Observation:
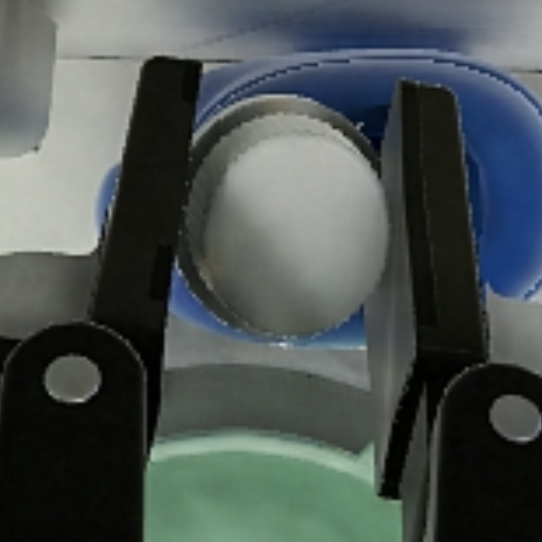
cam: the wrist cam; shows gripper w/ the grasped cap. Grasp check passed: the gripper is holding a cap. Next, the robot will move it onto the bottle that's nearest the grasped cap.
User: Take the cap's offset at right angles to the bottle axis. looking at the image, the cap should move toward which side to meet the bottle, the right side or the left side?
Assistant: the right side
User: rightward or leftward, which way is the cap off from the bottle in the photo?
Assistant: leftward
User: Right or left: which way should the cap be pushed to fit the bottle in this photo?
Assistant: It should be pushed to the right.
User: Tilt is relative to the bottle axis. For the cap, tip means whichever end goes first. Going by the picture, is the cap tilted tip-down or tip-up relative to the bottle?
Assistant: tip-up
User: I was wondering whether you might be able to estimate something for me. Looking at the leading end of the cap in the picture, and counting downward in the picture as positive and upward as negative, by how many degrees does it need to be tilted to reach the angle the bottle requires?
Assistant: +3°
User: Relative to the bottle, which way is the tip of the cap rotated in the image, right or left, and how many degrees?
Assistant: Left, 4 degrees
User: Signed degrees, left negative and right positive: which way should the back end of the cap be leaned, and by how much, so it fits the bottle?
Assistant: -4°
